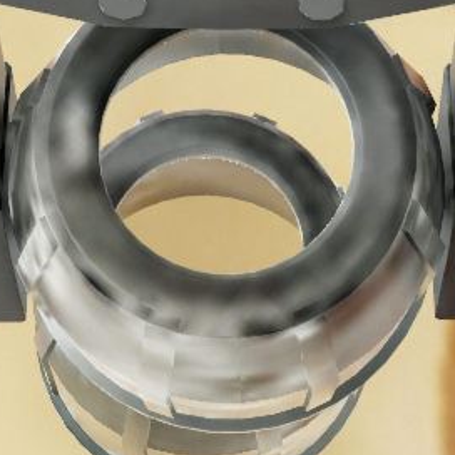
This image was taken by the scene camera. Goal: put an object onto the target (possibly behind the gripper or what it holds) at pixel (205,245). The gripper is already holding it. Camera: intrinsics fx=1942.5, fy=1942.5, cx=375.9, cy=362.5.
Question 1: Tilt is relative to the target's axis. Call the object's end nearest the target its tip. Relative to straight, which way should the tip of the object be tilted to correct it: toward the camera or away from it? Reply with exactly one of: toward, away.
toward
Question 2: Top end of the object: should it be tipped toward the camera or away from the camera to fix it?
away
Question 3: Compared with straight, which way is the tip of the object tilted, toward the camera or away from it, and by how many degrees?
Away from the camera, 7°
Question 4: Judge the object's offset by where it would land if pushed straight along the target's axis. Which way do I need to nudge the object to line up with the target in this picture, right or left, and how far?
Left, 2.8 mm
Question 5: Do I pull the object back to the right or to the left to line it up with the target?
left
